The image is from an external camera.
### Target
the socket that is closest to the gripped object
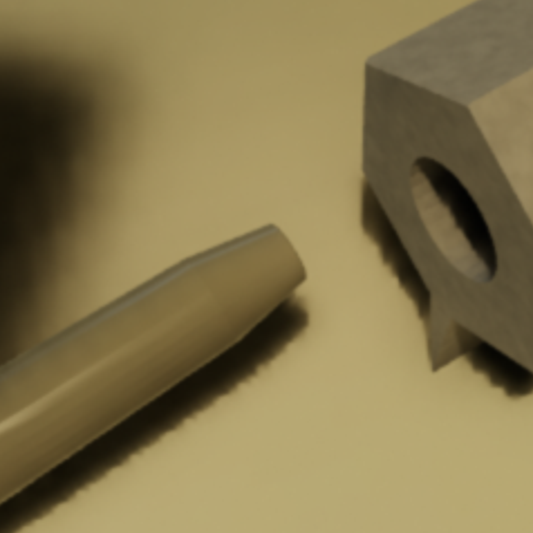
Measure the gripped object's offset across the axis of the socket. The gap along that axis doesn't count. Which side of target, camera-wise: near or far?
Far.
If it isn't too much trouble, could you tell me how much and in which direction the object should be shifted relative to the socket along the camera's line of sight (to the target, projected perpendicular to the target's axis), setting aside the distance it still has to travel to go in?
9 mm toward the camera
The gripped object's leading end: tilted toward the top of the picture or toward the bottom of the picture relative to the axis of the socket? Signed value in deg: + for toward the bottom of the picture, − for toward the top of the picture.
-3
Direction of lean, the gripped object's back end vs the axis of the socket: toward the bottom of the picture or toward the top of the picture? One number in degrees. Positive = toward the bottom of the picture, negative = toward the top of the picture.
3
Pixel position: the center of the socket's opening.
(452, 220)
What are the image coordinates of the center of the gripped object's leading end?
(289, 250)
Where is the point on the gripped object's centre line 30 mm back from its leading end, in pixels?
(86, 379)
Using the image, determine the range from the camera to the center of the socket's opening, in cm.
16.3 cm
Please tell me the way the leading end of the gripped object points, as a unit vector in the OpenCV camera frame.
[0.83, -0.53, 0.19]
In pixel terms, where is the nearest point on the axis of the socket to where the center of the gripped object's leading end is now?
(334, 289)
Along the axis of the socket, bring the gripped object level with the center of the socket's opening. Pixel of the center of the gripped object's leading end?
(402, 187)
